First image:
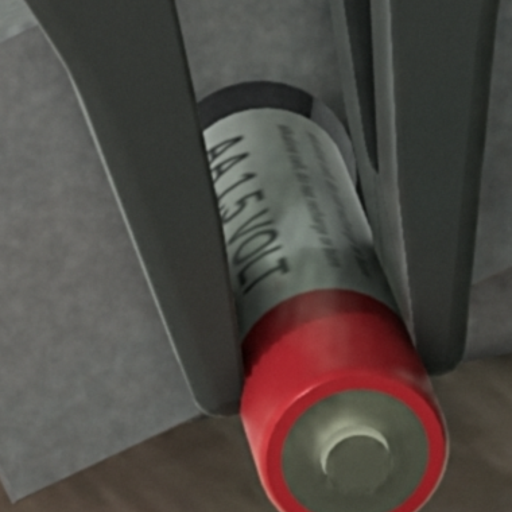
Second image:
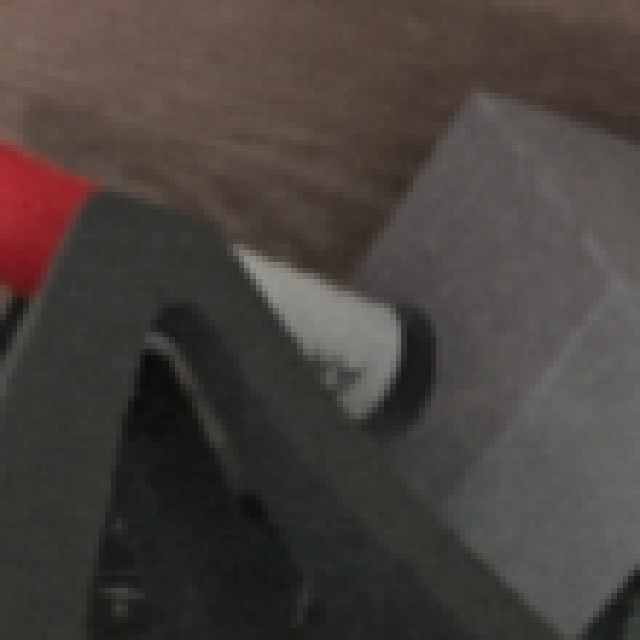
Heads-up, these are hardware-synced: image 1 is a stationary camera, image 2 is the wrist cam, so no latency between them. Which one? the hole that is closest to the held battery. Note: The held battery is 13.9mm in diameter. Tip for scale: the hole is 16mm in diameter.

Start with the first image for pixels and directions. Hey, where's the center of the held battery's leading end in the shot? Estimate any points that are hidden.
(259, 184)

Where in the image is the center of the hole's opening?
(258, 177)

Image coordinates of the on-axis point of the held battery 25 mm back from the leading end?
(305, 316)

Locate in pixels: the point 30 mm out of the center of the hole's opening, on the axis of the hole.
(300, 266)

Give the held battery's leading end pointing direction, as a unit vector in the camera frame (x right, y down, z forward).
[-0.08, -0.40, 0.91]

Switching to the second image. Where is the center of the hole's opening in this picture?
(392, 371)

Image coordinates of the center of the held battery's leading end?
(369, 366)

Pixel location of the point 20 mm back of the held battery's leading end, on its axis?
(213, 305)

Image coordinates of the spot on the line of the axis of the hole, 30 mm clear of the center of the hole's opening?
(159, 319)

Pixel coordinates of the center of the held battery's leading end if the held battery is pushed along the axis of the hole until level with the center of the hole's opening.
(394, 371)

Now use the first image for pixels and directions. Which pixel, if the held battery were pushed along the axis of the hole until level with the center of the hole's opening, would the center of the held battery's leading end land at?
(254, 174)

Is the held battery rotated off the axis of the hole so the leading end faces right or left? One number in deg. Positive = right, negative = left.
-2

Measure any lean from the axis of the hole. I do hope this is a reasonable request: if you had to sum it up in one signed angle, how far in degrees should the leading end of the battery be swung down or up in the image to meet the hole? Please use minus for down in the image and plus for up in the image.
-11°

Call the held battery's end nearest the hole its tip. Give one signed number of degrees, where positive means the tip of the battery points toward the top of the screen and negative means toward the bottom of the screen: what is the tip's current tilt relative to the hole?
11

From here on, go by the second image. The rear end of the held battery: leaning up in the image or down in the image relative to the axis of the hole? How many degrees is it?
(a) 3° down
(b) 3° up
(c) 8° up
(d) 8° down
c

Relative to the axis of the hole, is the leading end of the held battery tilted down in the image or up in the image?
Down

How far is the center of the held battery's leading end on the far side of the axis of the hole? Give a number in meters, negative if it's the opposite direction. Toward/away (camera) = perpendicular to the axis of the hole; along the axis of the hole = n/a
0.000
